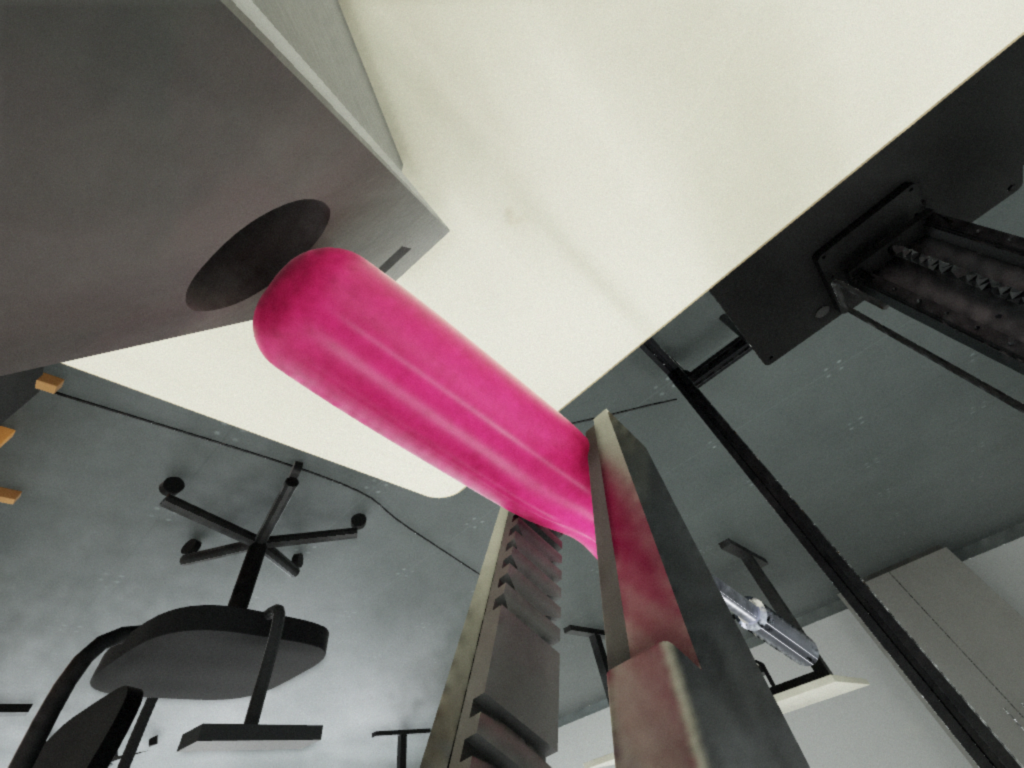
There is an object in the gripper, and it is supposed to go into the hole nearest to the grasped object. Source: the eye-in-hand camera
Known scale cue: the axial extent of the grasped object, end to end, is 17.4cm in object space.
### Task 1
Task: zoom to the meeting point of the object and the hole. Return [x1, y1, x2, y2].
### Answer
[80, 80, 680, 680]
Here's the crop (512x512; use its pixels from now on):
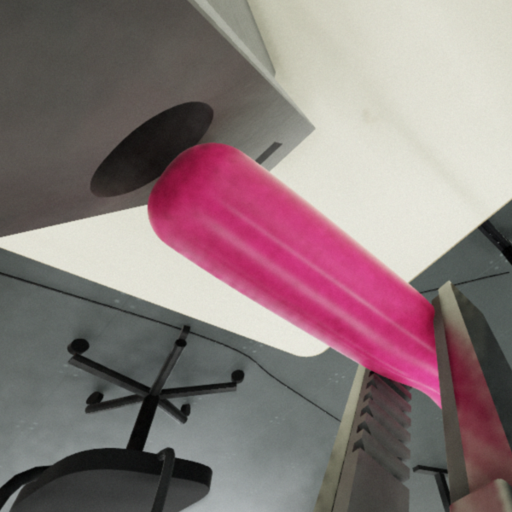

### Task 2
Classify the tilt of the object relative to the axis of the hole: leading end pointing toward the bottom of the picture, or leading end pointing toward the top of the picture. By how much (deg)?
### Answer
11 degrees down

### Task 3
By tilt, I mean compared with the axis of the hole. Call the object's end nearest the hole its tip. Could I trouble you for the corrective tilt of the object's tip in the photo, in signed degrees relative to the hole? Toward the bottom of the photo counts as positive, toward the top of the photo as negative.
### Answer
-11°

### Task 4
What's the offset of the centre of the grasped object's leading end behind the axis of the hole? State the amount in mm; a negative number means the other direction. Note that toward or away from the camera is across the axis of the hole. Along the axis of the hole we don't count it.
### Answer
+3.4

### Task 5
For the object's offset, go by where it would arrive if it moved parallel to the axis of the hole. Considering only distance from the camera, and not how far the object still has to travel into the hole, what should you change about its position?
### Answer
Move it closer to the camera

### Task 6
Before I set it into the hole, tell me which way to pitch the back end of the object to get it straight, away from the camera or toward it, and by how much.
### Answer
Toward the camera by 4°
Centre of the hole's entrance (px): [157, 151]
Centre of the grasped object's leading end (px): [166, 169]
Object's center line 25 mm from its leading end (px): [285, 253]
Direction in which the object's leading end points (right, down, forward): [-0.73, -0.57, -0.37]
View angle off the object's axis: 78 degrees
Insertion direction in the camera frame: [-0.64, -0.72, -0.26]
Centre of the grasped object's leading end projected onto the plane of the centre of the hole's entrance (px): [157, 161]
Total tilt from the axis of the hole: 12 degrees
